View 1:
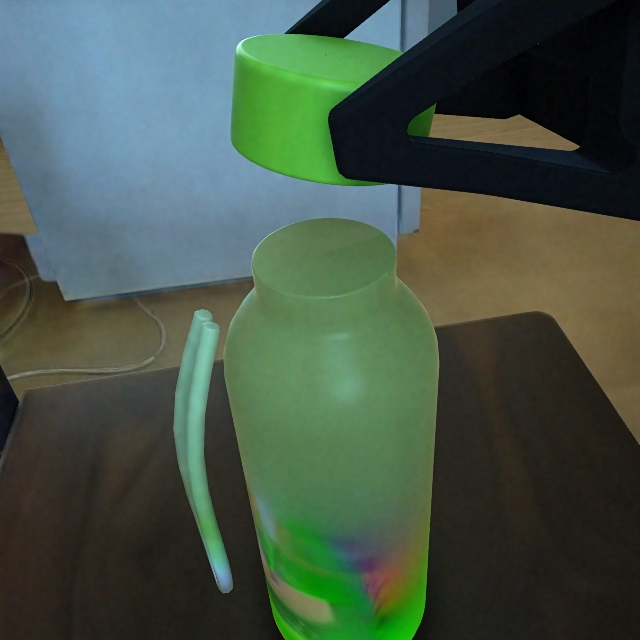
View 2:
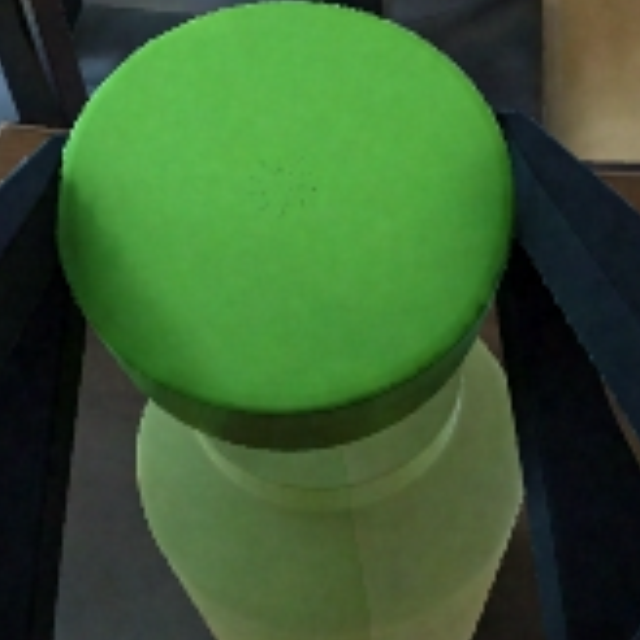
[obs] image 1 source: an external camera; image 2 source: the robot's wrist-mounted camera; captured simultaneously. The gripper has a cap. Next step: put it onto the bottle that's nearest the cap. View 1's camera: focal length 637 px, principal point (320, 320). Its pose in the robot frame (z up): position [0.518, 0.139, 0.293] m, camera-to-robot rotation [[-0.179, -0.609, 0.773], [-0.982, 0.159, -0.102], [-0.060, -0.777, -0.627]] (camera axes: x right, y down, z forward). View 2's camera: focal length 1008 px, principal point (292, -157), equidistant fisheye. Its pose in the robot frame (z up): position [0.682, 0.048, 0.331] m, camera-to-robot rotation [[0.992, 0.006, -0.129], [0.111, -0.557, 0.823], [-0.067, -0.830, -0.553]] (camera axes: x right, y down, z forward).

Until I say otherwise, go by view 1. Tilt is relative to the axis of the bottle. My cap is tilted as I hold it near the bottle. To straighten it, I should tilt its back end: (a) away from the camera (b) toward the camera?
b
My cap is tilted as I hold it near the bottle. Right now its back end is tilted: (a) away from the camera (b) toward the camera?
a
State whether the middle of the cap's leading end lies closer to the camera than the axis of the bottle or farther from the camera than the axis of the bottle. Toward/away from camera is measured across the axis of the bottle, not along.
closer
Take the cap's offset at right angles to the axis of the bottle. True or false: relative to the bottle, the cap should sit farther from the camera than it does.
True
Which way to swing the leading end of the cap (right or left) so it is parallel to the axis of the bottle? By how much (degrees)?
right, 11°
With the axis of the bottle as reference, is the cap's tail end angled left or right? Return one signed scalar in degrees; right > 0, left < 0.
11
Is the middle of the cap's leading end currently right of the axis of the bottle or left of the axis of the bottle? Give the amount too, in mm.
right, 3 mm
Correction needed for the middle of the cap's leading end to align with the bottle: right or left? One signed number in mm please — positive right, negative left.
-3
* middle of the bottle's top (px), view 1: (323, 253)
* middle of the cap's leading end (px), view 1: (327, 148)
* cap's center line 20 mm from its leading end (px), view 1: (338, 65)
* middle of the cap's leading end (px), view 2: (291, 260)
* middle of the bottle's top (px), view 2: (321, 360)
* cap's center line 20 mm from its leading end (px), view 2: (283, 192)
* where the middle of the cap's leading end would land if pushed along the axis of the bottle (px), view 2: (306, 374)
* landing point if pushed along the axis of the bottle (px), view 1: (333, 255)
